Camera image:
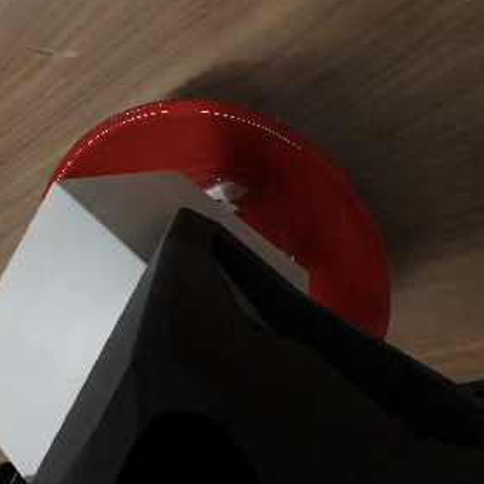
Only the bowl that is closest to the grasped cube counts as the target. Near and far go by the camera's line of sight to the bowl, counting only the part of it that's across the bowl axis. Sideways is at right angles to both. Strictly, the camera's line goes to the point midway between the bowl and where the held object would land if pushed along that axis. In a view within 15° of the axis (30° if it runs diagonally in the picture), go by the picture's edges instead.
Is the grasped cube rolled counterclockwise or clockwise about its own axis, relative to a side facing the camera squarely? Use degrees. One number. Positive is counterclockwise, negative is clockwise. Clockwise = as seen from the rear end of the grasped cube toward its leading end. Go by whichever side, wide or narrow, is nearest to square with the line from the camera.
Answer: 7.0
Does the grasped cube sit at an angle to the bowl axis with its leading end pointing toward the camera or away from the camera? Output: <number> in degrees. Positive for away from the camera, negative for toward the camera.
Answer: 5.9
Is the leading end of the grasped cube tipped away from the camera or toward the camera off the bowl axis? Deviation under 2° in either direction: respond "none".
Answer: Away
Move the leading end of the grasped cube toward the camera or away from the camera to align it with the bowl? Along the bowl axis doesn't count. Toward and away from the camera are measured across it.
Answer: Away
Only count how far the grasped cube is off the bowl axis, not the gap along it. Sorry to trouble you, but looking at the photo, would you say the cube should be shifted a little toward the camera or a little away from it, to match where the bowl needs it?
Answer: away
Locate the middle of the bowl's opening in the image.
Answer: (186, 288)
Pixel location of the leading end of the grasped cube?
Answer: (193, 278)
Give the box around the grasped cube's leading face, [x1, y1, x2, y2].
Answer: [102, 168, 309, 389]
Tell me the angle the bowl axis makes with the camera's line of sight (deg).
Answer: 37.4
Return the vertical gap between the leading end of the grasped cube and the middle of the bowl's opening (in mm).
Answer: 6.9
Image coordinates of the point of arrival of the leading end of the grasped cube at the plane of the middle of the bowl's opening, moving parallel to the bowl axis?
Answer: (199, 270)
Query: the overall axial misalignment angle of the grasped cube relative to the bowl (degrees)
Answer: 8.5
